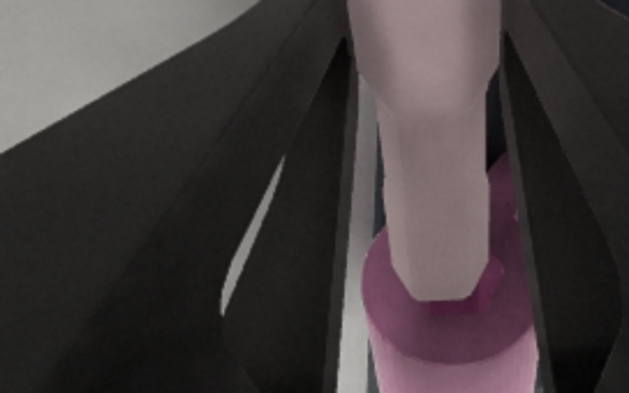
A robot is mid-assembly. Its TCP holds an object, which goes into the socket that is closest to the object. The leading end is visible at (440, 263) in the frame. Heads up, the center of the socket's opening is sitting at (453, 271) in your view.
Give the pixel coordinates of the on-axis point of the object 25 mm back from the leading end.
(435, 176)
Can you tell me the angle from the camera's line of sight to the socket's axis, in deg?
33
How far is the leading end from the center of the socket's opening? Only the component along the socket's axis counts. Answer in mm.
8 mm
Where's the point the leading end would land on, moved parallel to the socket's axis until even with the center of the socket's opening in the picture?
(441, 285)
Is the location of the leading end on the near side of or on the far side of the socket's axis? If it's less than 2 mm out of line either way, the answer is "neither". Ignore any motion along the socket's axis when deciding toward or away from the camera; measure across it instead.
Near side
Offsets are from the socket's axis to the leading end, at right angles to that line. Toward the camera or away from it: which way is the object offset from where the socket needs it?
Toward
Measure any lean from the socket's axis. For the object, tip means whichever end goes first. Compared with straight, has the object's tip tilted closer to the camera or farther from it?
Closer to the camera.
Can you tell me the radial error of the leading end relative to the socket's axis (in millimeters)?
4
